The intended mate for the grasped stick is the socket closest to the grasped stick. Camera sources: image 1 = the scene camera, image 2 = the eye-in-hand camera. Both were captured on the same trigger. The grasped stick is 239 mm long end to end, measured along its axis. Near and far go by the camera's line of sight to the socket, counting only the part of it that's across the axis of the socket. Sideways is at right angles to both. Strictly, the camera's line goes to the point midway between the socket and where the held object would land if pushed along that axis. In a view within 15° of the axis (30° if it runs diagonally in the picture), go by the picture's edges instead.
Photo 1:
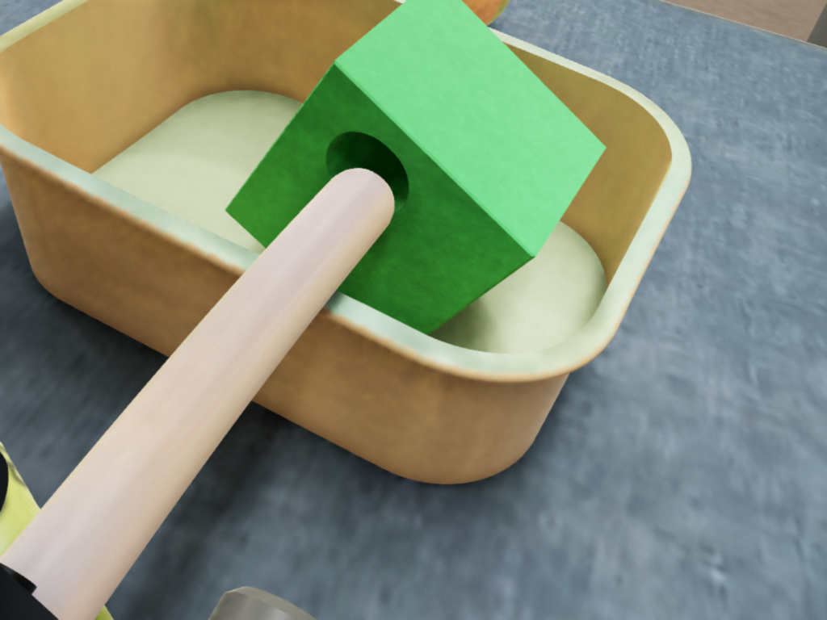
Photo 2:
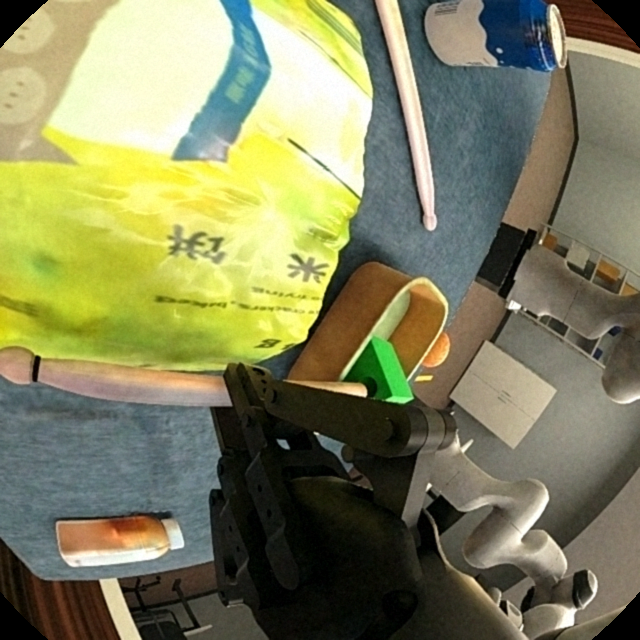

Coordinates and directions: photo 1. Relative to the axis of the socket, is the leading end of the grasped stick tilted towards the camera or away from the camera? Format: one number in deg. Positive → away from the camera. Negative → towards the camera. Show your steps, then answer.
Leading end at x=369, y=191
50 mm back along its center line: x=248, y=341
If it were straight, that would be at x=230, y=339
The difference has a component of 10.0 px towards the camera
At about 3.06 px/mm, that's 10.0 / 3.06 = 3.3 mm
Its tail end leans asin(3.3 / 50) = 4° that way, so its leading end points away from the camera
Answer: 4
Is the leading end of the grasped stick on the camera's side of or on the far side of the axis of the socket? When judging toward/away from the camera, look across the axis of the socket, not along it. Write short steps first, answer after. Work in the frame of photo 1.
Photo 1: leading end at x=369, y=191, socket at x=366, y=174
Photo 2: leading end at x=361, y=392, socket at x=366, y=388
Let g be the gap along the axis, d the offset away from photo 1's camera, and s the offset to the right in photo 1
s ≈ 2.9 mm
In photo 1 it looks 2.3 mm out along the axis: 0.71 g + 0.71 d - 0.01 s = 2.3
In photo 2 it looks 3.7 mm across the axis (down is positive): -0.85 d + 0.53 s = 3.7
Solving: g = 5.8 mm, d = -2.5 mm
Answer: Camera's side
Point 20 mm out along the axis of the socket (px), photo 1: x=318, y=224
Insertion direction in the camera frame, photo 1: [0.46, -0.61, 0.65]
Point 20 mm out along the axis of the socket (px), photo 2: x=353, y=386
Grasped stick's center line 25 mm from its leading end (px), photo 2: x=343, y=392
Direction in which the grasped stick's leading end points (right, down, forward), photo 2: [0.64, 0.19, 0.74]
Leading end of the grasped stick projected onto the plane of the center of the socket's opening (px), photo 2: x=364, y=392
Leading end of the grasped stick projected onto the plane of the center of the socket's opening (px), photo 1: x=382, y=177
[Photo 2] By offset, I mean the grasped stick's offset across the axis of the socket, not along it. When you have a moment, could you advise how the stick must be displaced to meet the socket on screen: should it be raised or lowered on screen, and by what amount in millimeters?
Raised, 3.7 mm
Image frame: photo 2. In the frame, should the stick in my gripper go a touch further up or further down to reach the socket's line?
up
